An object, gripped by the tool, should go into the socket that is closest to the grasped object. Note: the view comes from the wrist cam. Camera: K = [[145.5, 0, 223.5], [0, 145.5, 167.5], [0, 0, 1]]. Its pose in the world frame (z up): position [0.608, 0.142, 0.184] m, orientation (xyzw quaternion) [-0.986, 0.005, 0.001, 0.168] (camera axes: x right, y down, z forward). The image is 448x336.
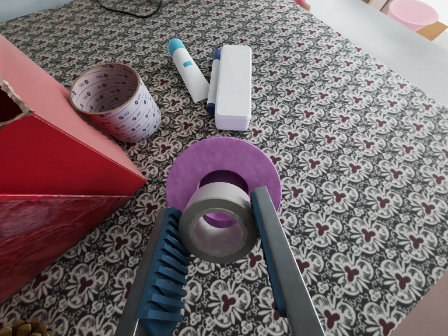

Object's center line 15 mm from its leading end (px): [218, 228]
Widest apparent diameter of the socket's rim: 55 px
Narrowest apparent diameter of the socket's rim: 51 px
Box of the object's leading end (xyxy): [188, 181, 253, 237]
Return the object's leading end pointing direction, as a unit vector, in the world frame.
[0.07, 0.60, -0.80]
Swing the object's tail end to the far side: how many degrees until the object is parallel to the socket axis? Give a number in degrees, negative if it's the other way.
-5
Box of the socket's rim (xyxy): [195, 169, 250, 220]
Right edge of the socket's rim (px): [249, 199]
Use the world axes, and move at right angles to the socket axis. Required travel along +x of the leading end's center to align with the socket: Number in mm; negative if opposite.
0
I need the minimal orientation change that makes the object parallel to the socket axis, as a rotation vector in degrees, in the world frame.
[-5, 2, 1]
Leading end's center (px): [220, 211]
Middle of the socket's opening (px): [222, 196]
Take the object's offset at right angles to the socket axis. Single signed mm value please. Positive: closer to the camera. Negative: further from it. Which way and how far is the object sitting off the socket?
-2
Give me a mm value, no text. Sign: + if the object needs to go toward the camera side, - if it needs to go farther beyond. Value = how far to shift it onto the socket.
2
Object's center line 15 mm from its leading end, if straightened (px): [219, 226]
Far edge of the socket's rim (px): [220, 220]
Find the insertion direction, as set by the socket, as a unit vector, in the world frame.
[0.04, 0.52, -0.85]
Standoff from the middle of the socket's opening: 19 mm
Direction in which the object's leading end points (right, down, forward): [0.06, -0.30, 0.95]
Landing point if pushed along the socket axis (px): [222, 198]
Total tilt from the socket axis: 6°
